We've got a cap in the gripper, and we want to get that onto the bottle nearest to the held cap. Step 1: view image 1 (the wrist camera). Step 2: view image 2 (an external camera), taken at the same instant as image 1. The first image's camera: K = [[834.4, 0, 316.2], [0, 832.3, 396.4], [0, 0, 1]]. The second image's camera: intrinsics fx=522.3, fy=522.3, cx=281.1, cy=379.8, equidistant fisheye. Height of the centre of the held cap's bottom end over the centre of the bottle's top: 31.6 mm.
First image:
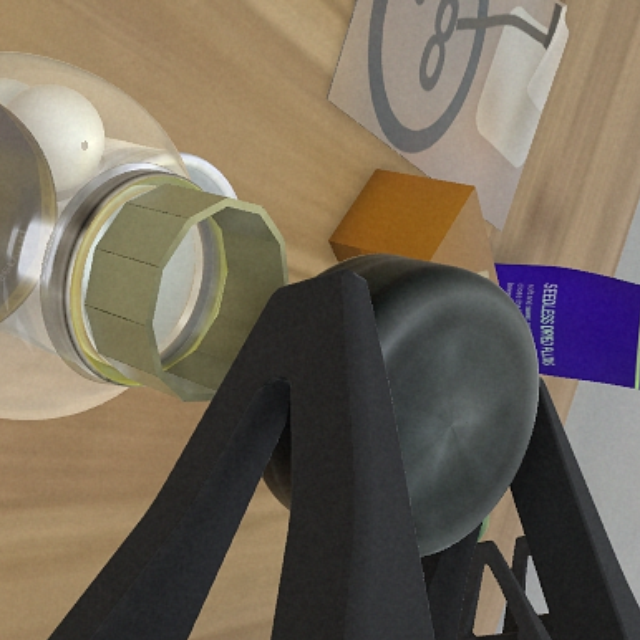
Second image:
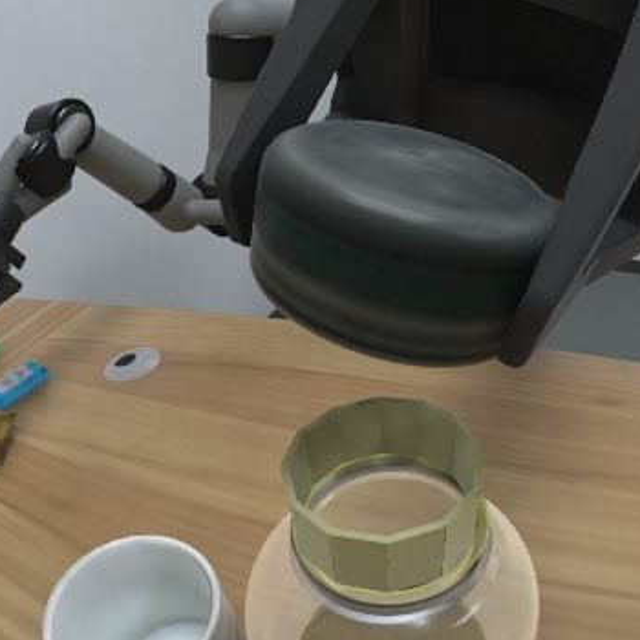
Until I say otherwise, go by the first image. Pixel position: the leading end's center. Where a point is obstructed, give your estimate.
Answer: (364, 392)

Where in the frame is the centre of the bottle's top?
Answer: (224, 303)

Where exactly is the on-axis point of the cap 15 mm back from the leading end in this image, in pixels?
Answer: (434, 419)

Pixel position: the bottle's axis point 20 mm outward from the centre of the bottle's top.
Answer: (318, 333)

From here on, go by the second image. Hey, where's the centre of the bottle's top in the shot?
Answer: (383, 459)

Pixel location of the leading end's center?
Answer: (391, 274)

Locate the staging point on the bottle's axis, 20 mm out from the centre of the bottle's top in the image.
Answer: (376, 363)

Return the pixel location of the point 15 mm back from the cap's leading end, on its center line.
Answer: (416, 180)

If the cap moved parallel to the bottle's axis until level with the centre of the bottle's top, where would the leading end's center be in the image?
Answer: (401, 436)

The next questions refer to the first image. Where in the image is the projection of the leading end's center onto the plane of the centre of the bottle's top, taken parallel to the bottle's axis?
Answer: (208, 339)

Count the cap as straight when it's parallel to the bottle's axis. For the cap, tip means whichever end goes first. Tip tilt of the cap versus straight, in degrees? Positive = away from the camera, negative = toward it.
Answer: +18°

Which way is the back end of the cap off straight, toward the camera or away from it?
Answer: Toward the camera, by 18°.

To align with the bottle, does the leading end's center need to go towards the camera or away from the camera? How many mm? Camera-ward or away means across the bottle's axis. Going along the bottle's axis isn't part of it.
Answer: Away, 1 mm

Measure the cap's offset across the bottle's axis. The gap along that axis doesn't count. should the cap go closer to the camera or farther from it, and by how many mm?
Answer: farther from the camera, 1 mm
